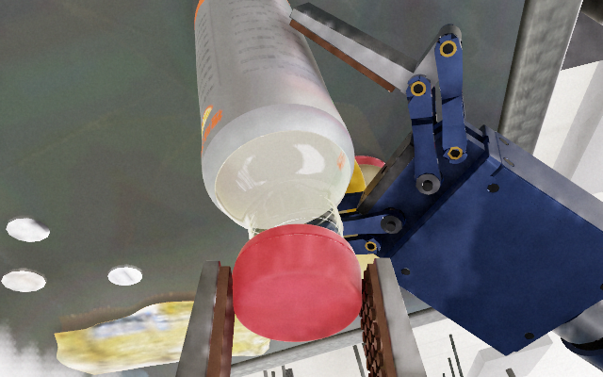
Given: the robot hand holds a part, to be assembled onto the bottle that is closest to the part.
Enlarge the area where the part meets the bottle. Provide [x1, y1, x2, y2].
[210, 180, 390, 360]
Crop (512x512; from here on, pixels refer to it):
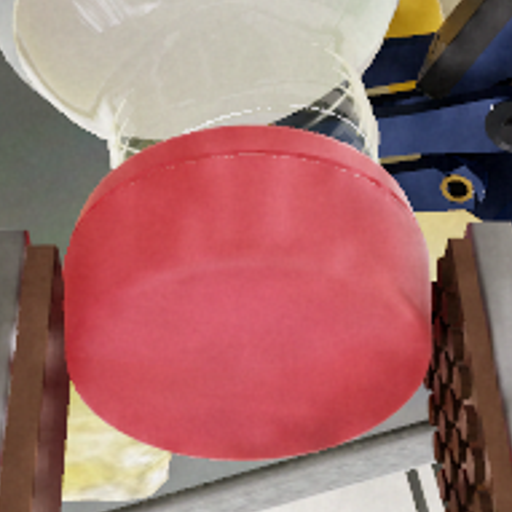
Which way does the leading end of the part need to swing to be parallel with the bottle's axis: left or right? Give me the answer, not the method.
left
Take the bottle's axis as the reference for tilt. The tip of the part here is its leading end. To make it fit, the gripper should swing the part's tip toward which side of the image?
Left
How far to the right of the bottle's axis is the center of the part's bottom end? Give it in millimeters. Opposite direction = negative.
-2.1
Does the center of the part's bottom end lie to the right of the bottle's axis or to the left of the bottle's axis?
left
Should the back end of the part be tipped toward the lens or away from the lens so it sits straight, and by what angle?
Away from the lens, 6°
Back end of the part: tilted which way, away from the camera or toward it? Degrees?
Toward the camera, 6°
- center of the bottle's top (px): (254, 189)
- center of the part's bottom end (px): (245, 233)
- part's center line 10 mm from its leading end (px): (248, 308)
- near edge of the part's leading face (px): (220, 117)
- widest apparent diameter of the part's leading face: 333 px
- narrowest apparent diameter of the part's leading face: 213 px
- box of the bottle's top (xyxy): [127, 103, 377, 263]
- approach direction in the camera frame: [-0.20, -0.71, 0.68]
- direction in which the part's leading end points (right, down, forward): [-0.04, -0.66, 0.75]
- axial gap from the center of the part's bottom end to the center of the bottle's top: 5.6 mm
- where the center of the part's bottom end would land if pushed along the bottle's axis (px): (236, 193)
